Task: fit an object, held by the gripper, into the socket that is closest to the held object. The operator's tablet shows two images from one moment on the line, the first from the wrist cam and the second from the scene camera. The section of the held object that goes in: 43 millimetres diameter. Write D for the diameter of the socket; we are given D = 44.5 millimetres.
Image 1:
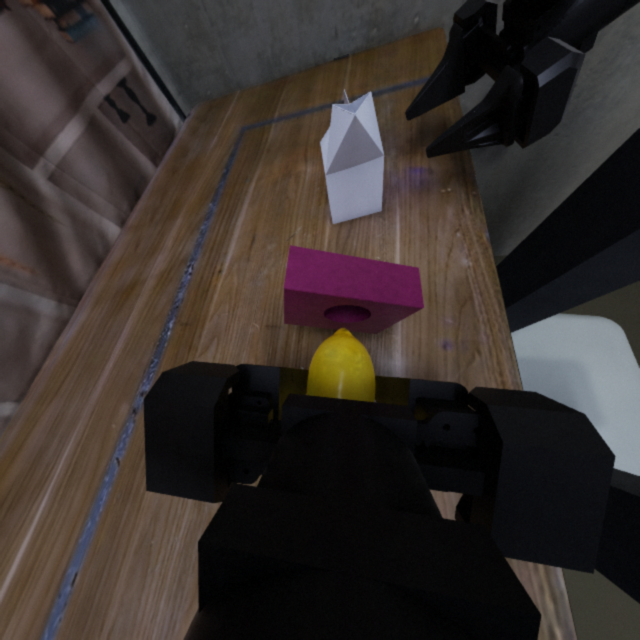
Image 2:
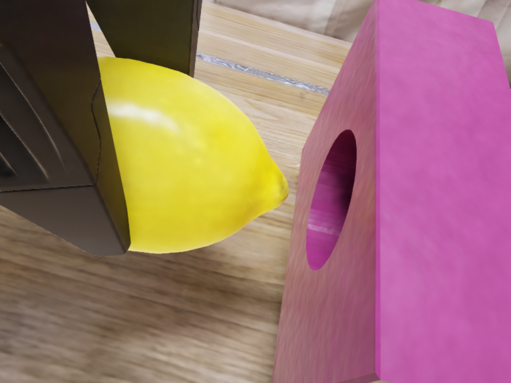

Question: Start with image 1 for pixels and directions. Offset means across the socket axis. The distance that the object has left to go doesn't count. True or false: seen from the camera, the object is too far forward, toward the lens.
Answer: False
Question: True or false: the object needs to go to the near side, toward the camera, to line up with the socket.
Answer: True
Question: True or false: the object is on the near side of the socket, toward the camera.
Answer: False
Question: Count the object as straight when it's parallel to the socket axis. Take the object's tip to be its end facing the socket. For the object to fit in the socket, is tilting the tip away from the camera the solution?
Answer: Yes
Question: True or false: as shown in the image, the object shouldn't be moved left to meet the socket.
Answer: True
